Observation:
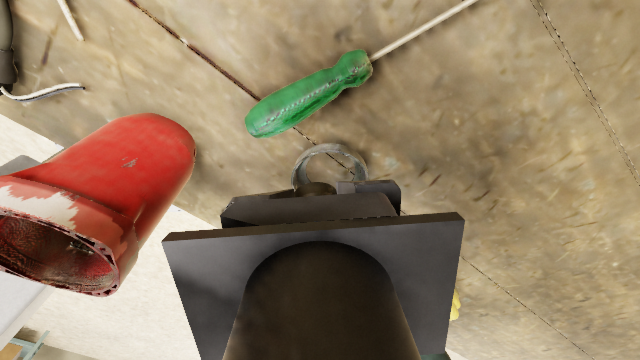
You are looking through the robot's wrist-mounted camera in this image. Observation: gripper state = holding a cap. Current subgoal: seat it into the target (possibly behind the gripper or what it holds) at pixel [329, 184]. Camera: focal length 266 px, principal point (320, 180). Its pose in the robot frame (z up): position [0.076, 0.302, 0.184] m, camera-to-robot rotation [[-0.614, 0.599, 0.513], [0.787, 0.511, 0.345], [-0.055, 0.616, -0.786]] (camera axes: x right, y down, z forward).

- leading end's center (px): (315, 193)
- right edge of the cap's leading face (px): (336, 192)
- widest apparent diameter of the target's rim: 74 px
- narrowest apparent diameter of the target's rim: 58 px
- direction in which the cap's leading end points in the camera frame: [-0.06, -0.82, 0.57]
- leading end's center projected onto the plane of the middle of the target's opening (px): (317, 179)
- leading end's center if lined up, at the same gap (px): (329, 198)
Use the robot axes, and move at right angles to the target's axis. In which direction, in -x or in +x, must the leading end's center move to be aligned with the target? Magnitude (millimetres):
-x, 2.7 mm
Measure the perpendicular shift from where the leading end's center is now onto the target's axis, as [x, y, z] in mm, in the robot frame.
[-2.7, 11.0, 0.0]
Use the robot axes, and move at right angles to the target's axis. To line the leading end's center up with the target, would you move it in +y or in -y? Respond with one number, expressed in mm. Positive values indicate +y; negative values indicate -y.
11.0
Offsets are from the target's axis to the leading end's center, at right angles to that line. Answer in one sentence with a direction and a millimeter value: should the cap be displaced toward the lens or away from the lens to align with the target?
It should be displaced 4.1 mm away from the lens.
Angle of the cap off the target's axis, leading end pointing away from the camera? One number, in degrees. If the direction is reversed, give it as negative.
-17
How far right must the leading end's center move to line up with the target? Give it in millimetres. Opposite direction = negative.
10.5
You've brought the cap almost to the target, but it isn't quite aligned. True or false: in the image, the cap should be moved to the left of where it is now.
False
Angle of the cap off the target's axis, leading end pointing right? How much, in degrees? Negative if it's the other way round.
-7
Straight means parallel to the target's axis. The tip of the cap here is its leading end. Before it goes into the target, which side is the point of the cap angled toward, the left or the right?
It's angled toward the left.
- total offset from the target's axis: 11.3 mm
